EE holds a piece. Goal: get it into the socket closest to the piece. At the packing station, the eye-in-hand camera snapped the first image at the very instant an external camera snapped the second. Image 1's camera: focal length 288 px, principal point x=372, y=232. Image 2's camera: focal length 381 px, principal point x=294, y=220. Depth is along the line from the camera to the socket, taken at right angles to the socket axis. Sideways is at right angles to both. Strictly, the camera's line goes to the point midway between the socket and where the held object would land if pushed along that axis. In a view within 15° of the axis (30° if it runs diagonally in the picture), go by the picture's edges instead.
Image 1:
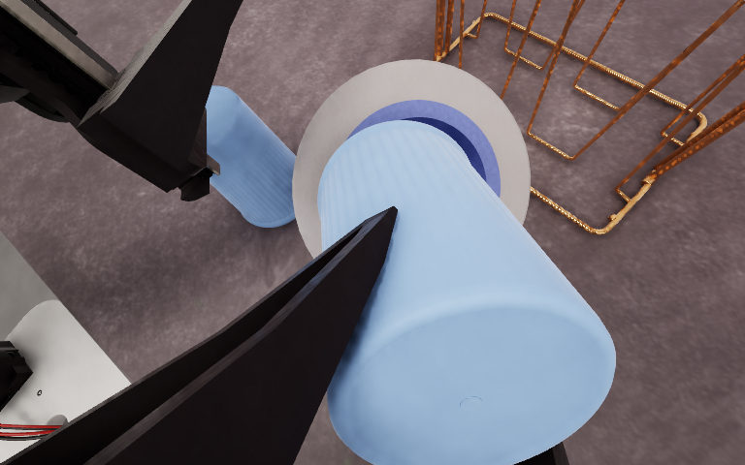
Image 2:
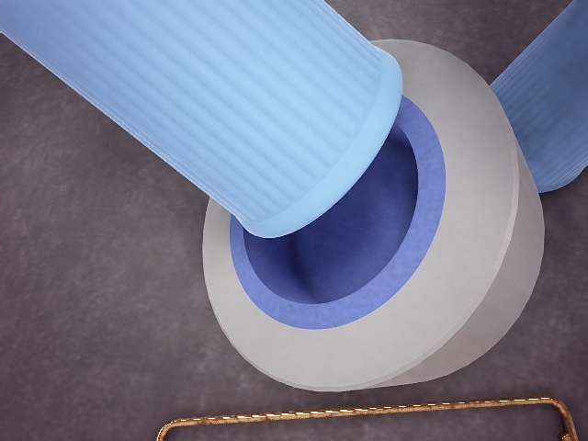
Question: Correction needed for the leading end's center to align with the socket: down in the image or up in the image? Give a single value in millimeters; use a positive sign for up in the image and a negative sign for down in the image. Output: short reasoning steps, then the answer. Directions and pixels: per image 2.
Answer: Leading end at x=310, y=143, socket at x=316, y=199
Gap along the axis ≈ 14.4 mm
Pushed straight in, it lands at x=331, y=158
Its miss has a component of 42.1 px up in the image
Scale that way ≈ 2.54 px/mm
Offset = 42.1 / 2.54 = 16.6 mm
Answer: -16.6

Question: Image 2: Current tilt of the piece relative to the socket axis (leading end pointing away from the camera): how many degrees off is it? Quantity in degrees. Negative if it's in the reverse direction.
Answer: -18
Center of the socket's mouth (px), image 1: x=419, y=193
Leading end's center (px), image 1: x=397, y=203
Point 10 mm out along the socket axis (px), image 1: x=425, y=194
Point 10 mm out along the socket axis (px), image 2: x=301, y=190
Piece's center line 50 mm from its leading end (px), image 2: x=196, y=47
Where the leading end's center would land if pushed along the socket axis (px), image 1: x=390, y=201
